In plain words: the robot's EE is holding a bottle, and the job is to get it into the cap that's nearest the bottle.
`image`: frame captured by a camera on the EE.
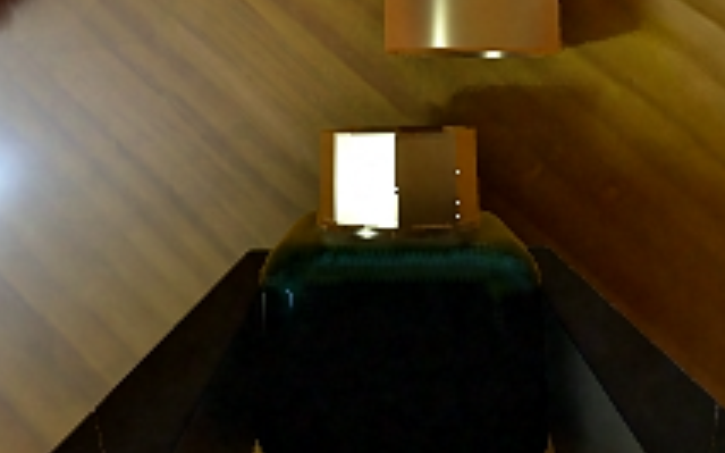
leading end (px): x=397, y=127
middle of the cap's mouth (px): x=470, y=54
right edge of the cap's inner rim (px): x=548, y=55
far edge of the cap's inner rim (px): x=466, y=57
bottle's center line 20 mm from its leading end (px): x=398, y=256
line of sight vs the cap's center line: 88 degrees
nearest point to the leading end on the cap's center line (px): x=471, y=126
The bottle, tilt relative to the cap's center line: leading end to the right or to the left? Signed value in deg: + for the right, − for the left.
-1
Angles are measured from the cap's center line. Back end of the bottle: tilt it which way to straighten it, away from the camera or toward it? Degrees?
Away from the camera, 3°
